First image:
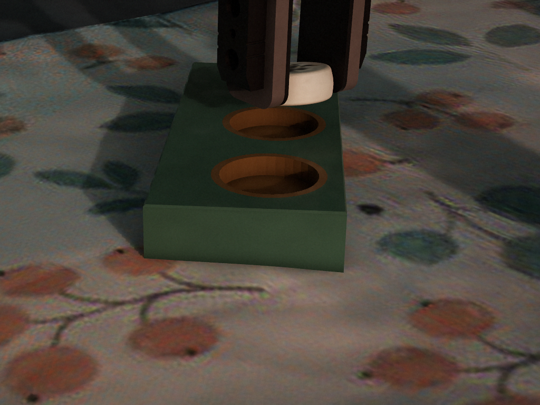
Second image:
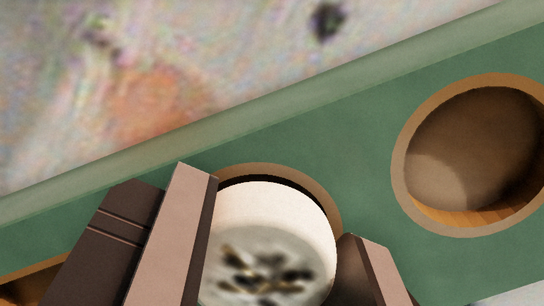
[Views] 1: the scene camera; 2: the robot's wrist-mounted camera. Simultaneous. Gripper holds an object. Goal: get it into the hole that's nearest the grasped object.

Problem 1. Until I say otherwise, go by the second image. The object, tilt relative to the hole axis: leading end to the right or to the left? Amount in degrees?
5° right

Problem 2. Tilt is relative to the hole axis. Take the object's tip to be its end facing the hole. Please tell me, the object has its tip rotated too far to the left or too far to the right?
Too far to the right.

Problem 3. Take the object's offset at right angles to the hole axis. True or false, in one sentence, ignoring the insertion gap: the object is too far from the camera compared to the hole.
False, it is not too far from the camera.

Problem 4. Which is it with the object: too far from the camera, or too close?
Too close to the camera, 7 mm.

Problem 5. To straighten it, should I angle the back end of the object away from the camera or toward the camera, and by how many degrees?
Toward the camera, 7 degrees

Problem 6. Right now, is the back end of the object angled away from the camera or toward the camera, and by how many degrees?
Away from the camera, 7 degrees

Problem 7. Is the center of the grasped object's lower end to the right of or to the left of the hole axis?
right

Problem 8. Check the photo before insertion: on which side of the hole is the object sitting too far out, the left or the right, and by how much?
The right, 1 mm

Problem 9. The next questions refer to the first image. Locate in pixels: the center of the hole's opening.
(274,122)

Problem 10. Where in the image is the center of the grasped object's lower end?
(294,99)

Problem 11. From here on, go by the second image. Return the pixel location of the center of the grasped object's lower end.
(261,235)

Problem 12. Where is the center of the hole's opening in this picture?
(257,240)

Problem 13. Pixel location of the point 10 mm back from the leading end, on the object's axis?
(257,278)

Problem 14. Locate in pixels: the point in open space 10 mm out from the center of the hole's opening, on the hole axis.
(258,272)

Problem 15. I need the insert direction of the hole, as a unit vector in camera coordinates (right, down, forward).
[-0.04, -0.40, 0.91]

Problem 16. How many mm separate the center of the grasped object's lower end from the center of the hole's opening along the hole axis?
9 mm

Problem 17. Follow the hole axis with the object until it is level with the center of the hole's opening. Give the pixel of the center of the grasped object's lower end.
(260,208)

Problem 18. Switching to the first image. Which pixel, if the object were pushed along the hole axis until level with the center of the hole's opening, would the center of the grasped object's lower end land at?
(293,126)

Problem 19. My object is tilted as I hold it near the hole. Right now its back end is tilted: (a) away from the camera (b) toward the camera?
a

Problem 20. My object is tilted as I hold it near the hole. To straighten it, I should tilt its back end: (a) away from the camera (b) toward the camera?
b

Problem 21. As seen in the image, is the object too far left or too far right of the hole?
Too far right

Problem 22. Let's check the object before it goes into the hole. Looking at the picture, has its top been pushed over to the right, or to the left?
Left

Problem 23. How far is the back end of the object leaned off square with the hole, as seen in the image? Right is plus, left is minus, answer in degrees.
-5°
